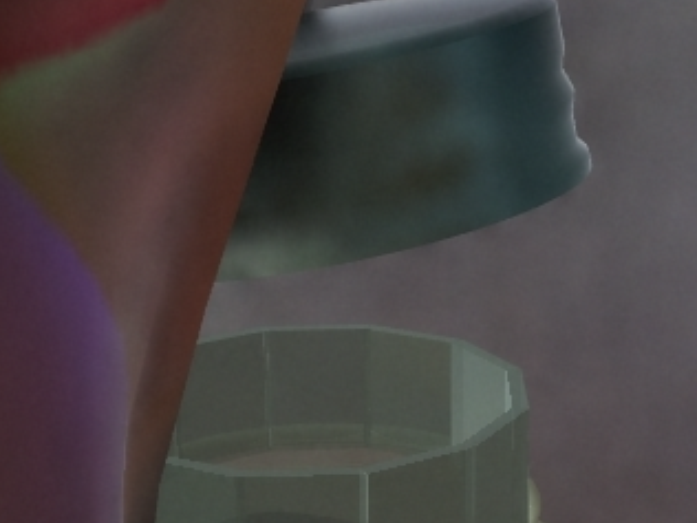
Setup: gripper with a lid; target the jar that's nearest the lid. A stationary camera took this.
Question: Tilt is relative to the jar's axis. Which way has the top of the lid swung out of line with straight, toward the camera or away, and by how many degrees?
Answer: Away from the camera, 4°
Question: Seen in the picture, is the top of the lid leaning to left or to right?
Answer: left
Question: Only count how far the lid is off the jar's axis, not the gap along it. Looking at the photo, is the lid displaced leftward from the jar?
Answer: No
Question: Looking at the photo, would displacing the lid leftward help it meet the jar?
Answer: Yes
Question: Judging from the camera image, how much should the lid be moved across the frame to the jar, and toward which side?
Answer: 3 mm toward the left
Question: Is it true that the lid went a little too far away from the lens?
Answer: Yes
